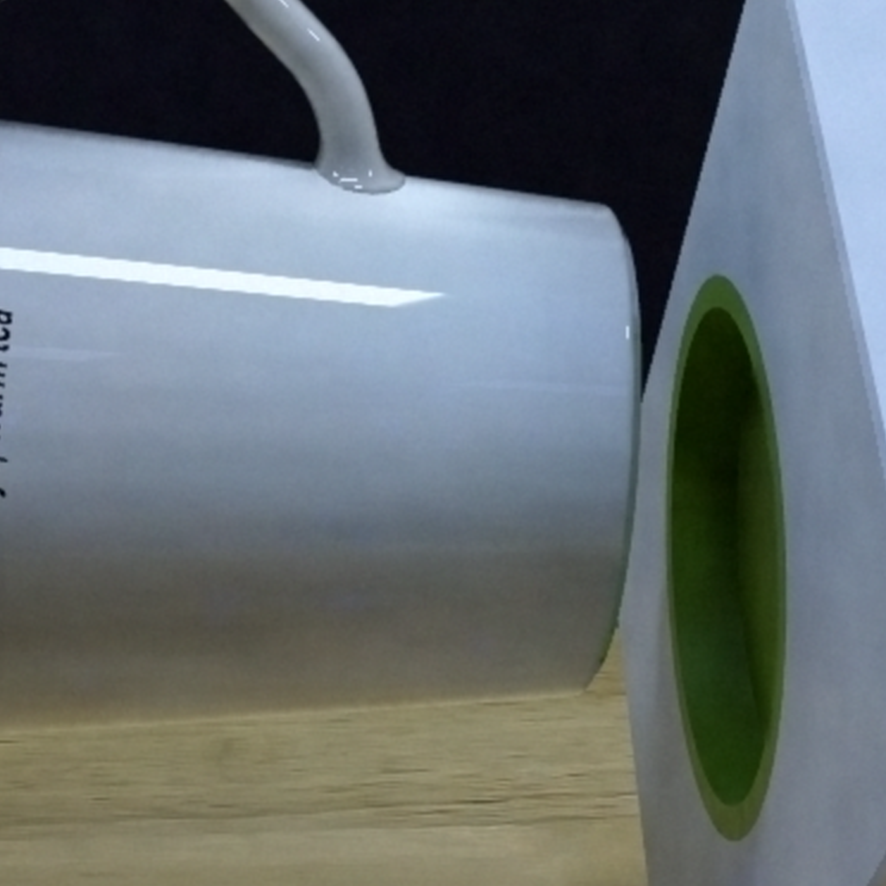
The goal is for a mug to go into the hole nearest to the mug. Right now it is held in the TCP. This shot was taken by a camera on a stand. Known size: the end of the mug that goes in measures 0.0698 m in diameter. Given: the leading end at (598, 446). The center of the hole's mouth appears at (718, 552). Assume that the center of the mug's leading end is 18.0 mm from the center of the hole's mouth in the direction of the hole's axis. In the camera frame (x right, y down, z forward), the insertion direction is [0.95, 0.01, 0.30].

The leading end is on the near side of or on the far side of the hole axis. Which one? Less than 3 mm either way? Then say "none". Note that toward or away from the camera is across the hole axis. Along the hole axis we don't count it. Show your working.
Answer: Leading end at (598, 446), hole at (718, 552)
Gap along the axis ≈ 18.0 mm
Pushed straight in, it lands at (723, 442)
Its miss has a component of 7.6 px to the near side
Scale that way ≈ 1.48 px/mm
Offset = 7.6 / 1.48 = 5.1 mm
So: Near side

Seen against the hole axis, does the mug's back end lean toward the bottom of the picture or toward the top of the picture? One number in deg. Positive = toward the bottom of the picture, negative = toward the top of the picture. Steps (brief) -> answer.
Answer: Leading end at (598, 446)
50 mm back along its center line: (227, 432)
If it were straight, that would be at (226, 458)
The difference has a component of 25.6 px toward the top of the picture
At about 7.5 px/mm, that's 25.6 / 7.5 = 3.4 mm
Its back end leans asin(3.4 / 50) = 4° that way, so its leading end points toward the bottom of the picture
So: -4

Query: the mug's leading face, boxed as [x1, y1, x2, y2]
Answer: [559, 208, 644, 692]

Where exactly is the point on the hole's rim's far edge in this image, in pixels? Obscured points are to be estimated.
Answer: (671, 548)

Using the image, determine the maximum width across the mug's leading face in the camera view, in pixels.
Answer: 485 px

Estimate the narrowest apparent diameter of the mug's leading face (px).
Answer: 81 px

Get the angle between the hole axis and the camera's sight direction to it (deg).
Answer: 78°

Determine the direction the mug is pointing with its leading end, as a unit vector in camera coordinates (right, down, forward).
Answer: [0.95, 0.08, 0.30]

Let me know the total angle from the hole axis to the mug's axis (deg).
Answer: 4°
